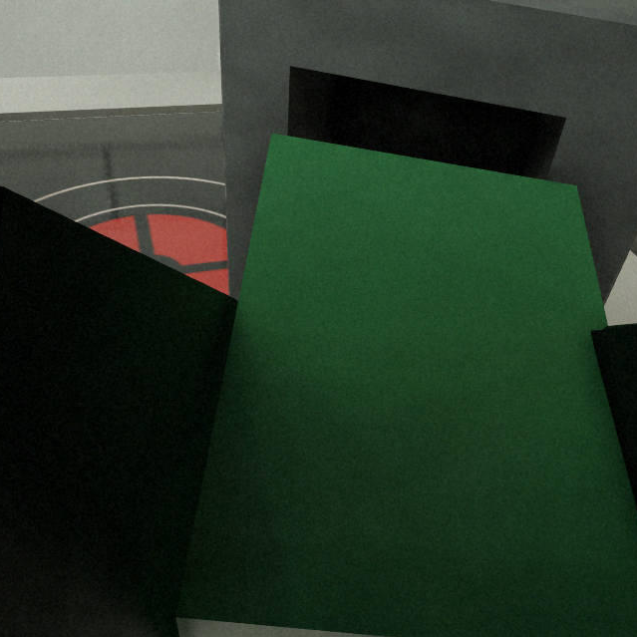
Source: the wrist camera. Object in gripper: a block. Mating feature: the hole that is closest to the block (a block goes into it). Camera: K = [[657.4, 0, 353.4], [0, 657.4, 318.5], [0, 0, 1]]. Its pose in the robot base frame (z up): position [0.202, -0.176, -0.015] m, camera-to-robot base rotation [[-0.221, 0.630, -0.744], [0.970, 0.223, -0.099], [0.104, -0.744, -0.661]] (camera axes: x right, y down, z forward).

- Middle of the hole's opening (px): (396, 256)
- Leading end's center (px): (381, 299)
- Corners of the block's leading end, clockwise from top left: (271, 132), (576, 185), (448, 402), (250, 375)
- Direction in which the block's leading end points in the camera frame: [0.05, -0.80, 0.60]
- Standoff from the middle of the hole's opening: 8.8 mm
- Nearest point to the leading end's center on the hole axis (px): (382, 301)
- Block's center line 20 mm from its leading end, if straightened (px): (336, 443)
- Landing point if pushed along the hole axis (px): (395, 254)

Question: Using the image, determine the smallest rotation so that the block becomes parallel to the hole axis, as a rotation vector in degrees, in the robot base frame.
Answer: [0, -12, -11]

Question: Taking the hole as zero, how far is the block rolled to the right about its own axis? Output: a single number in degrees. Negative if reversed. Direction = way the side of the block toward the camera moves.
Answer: 6

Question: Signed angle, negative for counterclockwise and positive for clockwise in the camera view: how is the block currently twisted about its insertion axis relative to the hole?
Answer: 6°

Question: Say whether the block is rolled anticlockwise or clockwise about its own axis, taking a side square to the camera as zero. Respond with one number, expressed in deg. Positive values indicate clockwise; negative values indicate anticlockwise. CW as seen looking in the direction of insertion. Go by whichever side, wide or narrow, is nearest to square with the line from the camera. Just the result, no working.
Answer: 11

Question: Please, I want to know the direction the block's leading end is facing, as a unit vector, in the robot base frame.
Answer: [-0.96, -0.19, 0.21]

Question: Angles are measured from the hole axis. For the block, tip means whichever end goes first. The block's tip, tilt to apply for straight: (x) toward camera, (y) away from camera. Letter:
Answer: y

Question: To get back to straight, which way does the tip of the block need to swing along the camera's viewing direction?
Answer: Away from the camera

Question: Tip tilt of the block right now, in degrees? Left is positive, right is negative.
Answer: +12°

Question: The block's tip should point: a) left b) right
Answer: b

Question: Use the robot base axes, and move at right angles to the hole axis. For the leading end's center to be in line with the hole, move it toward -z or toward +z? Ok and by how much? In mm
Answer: 0.3 mm -z

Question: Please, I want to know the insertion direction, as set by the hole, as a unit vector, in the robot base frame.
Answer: [-1.00, 0.00, 0.00]
